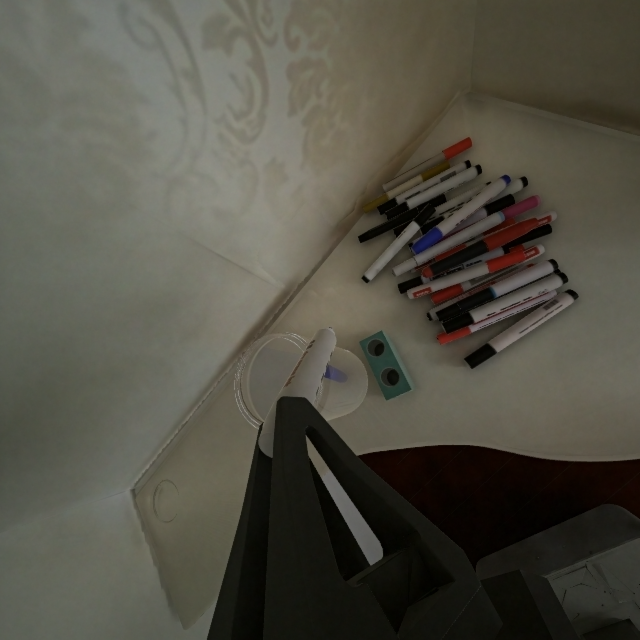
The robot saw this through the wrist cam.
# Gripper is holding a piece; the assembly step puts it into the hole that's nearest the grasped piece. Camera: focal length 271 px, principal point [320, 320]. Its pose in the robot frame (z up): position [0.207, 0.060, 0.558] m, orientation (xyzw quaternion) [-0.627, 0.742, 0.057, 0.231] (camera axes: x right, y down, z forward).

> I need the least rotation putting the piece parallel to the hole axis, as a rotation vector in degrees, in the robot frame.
[-5, 33, 0]

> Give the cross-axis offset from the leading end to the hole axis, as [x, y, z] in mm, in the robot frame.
[-0.4, -3.9, 0.0]

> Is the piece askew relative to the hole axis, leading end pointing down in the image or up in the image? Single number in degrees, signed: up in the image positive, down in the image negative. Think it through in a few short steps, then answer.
Leading end at [330, 328]
50 mm back along its center line: [316, 356]
If it were straight, that would be at [301, 314]
The difference has a component of 40.7 px down in the image
At about 1.54 px/mm, that's 40.7 / 1.54 = 26.4 mm
Its tail end leans asin(26.4 / 50) = 32° that way, so its leading end points up in the image
=> 32

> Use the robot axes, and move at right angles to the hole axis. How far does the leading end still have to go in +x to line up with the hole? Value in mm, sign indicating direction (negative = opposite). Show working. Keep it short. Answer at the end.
Move right ≈ 3.9 mm, along [-0.12, -0.99, 0.00]
Move down in the image ≈ 0.0 mm, along [-0.99, 0.12, 0.00]
x: 3.9 × -0.12 + 0.0 × -0.99 = -0.5 mm
=> -0.5

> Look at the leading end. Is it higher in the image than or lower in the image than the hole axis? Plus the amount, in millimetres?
0.0 mm

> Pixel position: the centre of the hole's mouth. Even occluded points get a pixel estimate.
[375, 347]

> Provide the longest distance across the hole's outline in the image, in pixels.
17

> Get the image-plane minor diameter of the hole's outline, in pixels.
17

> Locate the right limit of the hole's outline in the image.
[384, 347]

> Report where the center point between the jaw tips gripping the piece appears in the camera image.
[282, 411]

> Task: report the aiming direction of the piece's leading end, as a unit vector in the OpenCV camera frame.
[0.21, -0.33, 0.92]

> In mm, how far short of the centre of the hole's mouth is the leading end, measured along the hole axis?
Hard to tell from nearly end-on: about 132 to 168 mm. A look from the side would help.

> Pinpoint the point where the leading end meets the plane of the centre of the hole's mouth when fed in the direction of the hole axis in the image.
[372, 348]
